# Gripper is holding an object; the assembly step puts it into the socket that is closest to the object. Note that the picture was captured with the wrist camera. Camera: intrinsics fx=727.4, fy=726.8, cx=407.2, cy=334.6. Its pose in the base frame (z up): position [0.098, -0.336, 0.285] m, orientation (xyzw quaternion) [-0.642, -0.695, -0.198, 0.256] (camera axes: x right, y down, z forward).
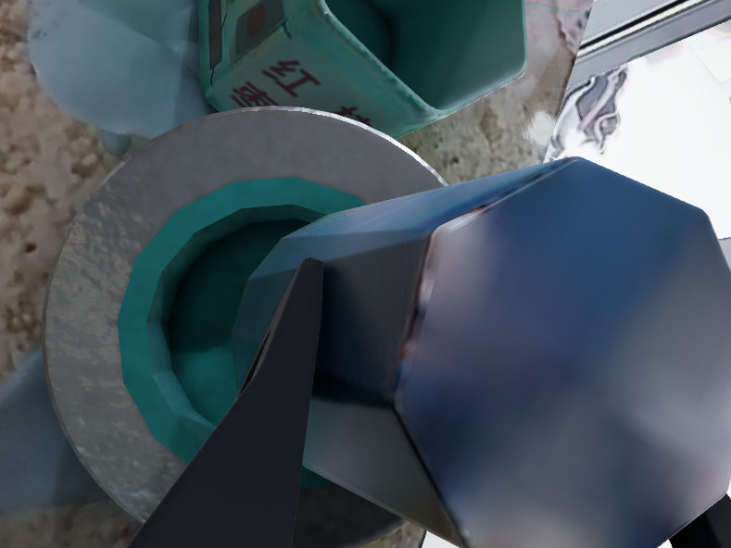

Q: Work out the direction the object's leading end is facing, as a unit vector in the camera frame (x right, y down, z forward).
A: [-0.34, -0.02, 0.94]

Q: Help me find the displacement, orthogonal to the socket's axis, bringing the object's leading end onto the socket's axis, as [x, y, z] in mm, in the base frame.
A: [-1.6, -22.2, -13.4]

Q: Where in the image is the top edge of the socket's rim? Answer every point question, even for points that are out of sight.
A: [280, 203]

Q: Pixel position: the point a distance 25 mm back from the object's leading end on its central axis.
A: [393, 348]

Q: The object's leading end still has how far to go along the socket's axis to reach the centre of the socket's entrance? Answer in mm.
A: Can't tell exactly when looking along the axis: about 0 to 24 mm. A side view would settle it.

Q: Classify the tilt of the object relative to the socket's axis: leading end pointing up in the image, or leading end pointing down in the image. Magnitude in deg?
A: 1° up

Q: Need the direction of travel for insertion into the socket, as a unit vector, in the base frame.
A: [-0.10, 0.52, -0.85]

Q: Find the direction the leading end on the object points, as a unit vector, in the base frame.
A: [-0.10, 0.30, -0.95]

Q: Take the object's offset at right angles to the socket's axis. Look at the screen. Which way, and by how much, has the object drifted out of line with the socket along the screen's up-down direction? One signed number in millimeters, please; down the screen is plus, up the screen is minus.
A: +3.0 mm

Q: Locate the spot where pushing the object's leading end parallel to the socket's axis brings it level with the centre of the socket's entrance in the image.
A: [365, 344]

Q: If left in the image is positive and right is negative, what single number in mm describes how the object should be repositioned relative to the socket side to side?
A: +25.8 mm

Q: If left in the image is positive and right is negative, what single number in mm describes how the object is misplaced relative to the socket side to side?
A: -25.8 mm

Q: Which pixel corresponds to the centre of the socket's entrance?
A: [280, 334]

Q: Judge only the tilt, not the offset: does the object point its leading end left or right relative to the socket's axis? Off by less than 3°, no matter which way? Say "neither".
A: left

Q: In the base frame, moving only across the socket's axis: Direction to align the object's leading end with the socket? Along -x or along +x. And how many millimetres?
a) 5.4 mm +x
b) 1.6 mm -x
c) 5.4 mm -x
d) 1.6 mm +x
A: b

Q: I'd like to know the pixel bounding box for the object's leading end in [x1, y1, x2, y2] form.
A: [232, 212, 486, 475]

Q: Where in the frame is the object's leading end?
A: [366, 344]
